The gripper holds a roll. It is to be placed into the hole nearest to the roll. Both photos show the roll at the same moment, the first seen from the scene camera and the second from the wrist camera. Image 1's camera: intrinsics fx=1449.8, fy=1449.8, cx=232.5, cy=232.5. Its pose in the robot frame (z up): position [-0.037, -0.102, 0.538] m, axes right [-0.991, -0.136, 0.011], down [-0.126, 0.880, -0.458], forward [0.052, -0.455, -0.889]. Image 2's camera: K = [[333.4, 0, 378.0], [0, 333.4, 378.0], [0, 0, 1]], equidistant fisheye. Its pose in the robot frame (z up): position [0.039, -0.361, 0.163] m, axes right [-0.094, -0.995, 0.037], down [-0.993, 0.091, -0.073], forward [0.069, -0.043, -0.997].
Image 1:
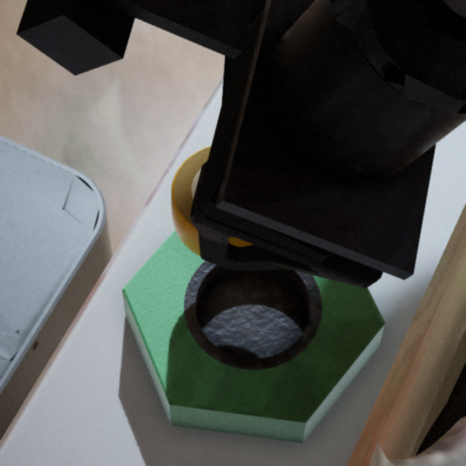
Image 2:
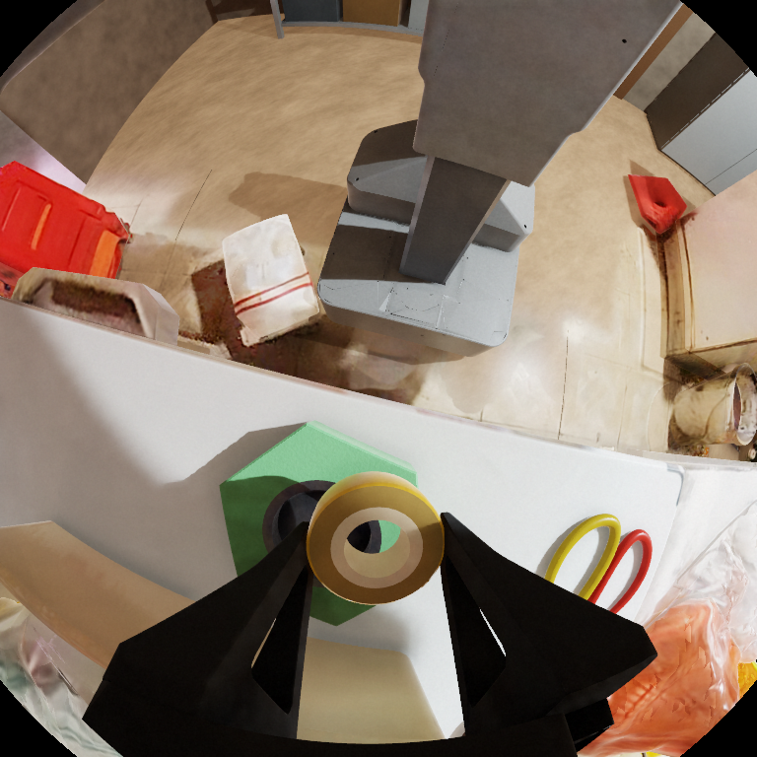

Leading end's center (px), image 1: (228, 215)
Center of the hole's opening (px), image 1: (253, 305)
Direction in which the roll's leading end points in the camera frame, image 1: [-0.01, 0.51, 0.86]
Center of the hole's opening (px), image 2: (320, 537)
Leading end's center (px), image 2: (372, 528)
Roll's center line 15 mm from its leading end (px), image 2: (376, 545)
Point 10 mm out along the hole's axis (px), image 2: (317, 546)
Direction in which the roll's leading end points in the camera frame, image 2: [-0.09, 0.08, 0.99]
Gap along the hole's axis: 26.7 mm
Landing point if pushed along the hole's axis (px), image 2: (371, 506)
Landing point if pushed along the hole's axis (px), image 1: (228, 247)
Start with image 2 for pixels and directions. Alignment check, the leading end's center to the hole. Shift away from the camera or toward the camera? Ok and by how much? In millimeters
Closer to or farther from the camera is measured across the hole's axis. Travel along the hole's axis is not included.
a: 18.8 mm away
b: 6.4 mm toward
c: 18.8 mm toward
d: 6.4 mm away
a
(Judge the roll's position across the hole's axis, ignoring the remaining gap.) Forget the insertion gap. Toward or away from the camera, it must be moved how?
Away from the camera
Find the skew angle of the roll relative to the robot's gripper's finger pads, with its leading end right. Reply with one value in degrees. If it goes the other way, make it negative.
-5
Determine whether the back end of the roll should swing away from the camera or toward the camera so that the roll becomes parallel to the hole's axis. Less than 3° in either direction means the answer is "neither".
neither
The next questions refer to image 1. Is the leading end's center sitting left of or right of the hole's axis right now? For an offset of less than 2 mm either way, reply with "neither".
Left
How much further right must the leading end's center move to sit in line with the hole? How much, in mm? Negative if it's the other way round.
+10.6
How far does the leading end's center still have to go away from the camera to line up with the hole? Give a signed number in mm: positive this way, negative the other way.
-25.0
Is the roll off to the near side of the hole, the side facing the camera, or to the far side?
far
